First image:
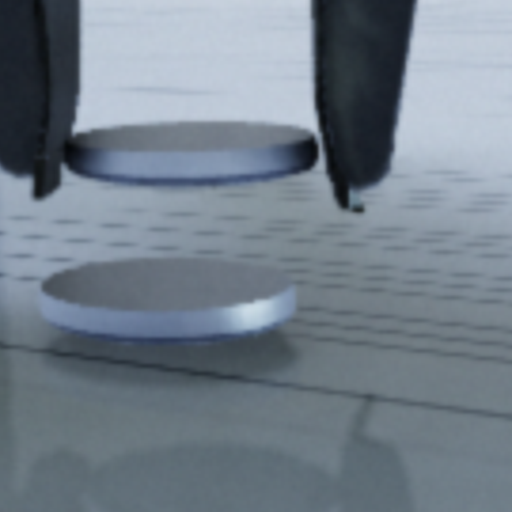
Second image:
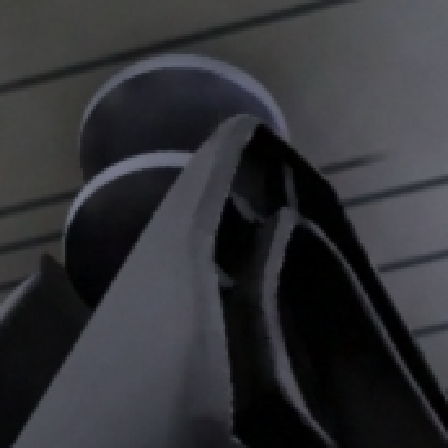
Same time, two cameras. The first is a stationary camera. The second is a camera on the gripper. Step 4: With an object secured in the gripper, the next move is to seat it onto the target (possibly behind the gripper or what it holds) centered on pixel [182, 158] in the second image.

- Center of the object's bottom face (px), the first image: (190, 174)
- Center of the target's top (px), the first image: (164, 281)
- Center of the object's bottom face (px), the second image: (174, 236)
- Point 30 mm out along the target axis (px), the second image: (164, 361)
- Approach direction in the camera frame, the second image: [0.03, -0.58, 0.82]
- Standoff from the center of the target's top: 0.0083 m
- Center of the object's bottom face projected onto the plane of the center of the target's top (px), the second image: (179, 186)
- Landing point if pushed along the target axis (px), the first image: (196, 276)
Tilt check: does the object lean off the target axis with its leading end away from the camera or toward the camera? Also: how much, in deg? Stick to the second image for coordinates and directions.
Toward, 1 degree
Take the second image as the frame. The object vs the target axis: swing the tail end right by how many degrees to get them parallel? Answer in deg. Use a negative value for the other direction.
0
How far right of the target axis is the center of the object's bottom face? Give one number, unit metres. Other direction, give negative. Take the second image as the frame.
-0.0001
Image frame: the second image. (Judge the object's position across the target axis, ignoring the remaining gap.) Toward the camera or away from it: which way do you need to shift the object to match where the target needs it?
Toward
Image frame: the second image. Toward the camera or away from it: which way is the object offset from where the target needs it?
Away
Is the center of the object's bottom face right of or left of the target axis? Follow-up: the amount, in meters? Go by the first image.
Right, 0.0025 m
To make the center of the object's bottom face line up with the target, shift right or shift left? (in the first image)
Left
